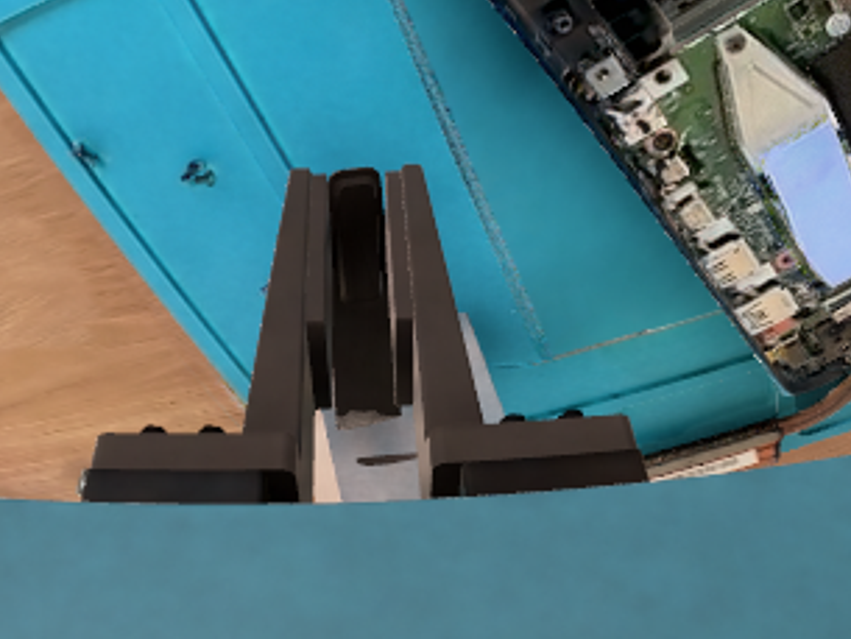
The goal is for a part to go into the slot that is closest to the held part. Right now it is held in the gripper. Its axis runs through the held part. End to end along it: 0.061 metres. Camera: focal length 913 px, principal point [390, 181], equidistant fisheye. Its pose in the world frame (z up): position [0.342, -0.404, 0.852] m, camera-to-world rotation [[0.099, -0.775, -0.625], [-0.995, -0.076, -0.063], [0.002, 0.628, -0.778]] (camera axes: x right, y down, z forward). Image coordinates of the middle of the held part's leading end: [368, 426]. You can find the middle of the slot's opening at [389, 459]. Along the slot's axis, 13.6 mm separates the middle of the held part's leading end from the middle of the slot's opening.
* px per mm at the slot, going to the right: 4.2
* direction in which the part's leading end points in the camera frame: [0.03, 0.94, 0.35]
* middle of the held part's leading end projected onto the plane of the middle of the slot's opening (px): [361, 459]
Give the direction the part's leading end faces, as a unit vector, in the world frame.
[-0.94, -0.12, 0.32]
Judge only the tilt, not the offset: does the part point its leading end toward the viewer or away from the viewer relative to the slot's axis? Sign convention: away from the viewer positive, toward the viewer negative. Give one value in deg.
-17
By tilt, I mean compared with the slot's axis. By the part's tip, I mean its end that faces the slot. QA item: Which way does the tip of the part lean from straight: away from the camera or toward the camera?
The tip leans 17° toward the camera.
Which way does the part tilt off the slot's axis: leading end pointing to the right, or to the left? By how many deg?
right, 13°
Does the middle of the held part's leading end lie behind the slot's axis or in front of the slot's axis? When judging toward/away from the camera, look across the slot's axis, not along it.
in front
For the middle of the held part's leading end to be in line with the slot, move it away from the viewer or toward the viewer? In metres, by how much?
away, 0.0018 m
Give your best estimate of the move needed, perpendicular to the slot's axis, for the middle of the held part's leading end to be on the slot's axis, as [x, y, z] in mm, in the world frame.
[-0.3, -6.6, -0.6]
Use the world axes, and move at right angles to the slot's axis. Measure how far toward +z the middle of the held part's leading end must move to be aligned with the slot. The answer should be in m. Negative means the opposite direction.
-0.0006
